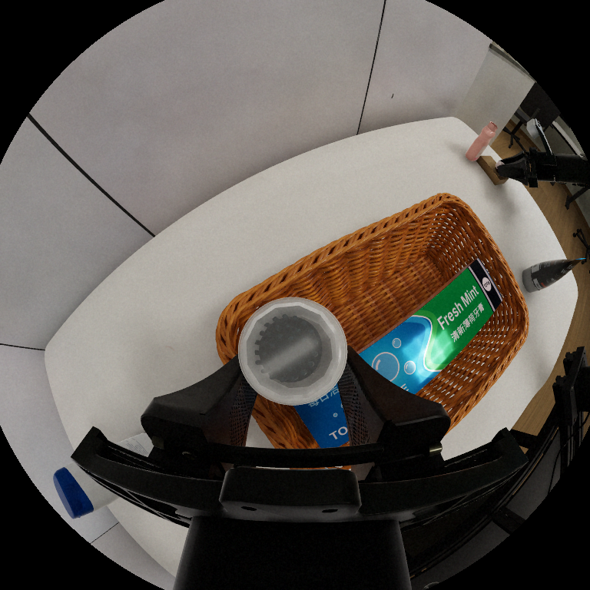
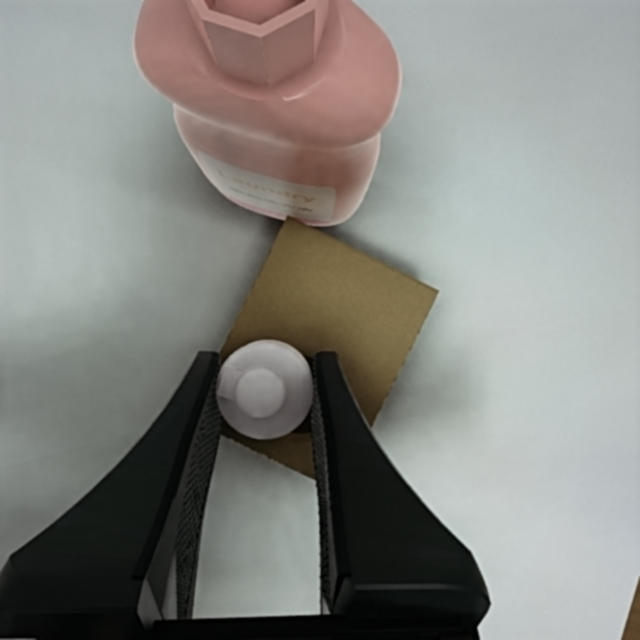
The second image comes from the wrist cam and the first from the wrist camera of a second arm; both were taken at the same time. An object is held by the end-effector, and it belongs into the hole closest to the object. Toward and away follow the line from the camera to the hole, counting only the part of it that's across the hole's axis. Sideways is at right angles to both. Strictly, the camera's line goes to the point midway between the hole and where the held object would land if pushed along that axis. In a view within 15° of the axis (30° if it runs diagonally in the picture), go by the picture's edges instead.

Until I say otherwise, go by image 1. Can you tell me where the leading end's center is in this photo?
(499, 169)

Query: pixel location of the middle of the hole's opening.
(499, 172)

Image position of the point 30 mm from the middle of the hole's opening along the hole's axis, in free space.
(506, 164)

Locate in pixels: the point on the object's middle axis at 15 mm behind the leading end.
(502, 164)

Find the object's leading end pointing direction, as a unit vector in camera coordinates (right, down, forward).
[0.04, 0.24, 0.97]

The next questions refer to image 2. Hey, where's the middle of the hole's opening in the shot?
(299, 399)

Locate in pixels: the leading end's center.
(268, 383)

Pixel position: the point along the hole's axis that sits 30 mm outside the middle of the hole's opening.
(297, 421)

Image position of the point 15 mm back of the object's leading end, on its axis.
(264, 391)

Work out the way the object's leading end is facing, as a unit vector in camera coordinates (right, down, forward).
[-0.03, 0.00, 1.00]

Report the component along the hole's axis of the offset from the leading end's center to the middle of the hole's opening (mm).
9.7 mm

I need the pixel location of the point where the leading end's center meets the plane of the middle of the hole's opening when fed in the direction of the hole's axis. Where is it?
(271, 379)

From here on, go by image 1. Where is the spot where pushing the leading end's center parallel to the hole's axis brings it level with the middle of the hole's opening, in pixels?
(497, 171)

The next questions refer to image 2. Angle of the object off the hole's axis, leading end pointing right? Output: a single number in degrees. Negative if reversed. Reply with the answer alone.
0

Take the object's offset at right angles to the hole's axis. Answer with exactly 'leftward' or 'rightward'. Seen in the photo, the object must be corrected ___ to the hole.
rightward

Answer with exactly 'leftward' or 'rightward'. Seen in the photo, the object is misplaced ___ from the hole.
leftward

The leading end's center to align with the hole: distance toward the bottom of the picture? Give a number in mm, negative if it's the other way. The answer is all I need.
6.3

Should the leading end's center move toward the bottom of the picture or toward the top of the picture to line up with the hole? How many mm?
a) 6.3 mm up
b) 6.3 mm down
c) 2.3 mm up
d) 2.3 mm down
b

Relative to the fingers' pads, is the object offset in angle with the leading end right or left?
right
